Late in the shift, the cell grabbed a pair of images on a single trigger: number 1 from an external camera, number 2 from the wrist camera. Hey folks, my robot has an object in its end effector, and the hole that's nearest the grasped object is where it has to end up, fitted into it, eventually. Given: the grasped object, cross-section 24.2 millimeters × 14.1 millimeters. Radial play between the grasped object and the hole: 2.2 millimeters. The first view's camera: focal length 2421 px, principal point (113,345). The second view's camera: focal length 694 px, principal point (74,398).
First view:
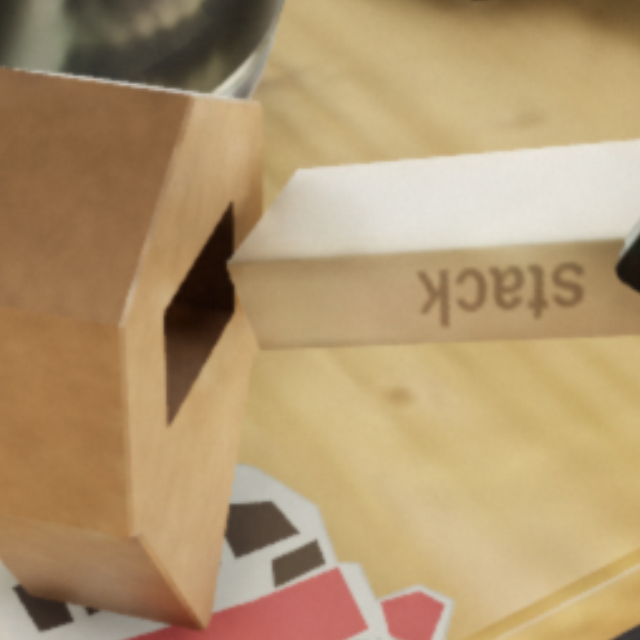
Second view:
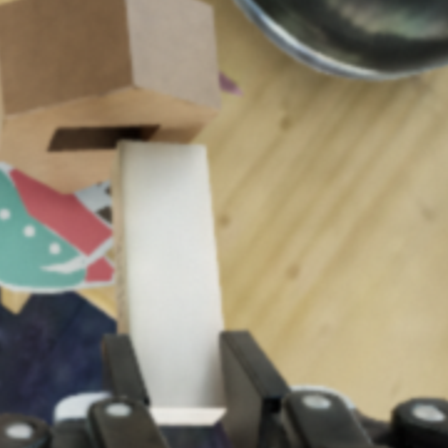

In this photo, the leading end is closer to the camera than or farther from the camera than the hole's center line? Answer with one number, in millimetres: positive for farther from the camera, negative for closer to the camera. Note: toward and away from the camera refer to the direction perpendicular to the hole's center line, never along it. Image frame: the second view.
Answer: 4.3
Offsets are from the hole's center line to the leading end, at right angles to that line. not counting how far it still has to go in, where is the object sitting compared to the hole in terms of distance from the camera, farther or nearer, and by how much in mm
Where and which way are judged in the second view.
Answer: farther, 4.3 mm
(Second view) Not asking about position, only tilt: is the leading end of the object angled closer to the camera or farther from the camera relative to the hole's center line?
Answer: farther
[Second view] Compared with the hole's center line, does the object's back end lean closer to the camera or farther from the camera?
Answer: closer
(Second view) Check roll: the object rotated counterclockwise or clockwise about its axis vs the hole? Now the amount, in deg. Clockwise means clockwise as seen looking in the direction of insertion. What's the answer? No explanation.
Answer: counterclockwise, 2 degrees
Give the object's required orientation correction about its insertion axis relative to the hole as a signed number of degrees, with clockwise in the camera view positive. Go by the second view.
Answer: 2°
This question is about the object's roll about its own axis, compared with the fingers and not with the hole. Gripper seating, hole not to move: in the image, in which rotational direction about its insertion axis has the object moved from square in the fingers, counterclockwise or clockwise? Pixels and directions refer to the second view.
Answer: Clockwise
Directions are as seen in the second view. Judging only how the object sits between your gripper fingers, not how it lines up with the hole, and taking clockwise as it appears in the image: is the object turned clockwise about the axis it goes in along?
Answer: Yes
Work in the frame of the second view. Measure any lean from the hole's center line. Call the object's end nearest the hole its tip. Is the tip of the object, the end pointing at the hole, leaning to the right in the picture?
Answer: Yes
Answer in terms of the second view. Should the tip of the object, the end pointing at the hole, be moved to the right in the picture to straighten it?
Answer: No
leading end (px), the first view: (277,258)
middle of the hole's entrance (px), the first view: (200,312)
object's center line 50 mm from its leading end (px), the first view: (624,236)
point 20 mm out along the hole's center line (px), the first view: (347,337)
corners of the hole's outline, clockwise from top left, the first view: (233,197), (234,311), (167,430), (163,313)
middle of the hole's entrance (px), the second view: (101,138)
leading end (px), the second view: (156,158)
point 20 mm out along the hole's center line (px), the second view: (109,211)
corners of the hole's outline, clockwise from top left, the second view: (56,127), (162,124), (142,148), (45,152)
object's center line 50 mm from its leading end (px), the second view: (168,323)
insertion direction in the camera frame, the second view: [-0.10, -0.99, -0.03]
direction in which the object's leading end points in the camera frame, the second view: [-0.02, -0.95, 0.31]
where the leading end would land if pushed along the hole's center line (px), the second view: (154,136)
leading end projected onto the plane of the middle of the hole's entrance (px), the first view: (235,252)
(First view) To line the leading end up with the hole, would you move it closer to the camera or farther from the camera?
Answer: closer
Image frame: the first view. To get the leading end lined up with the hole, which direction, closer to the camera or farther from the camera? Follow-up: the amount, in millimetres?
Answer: closer, 12.2 mm
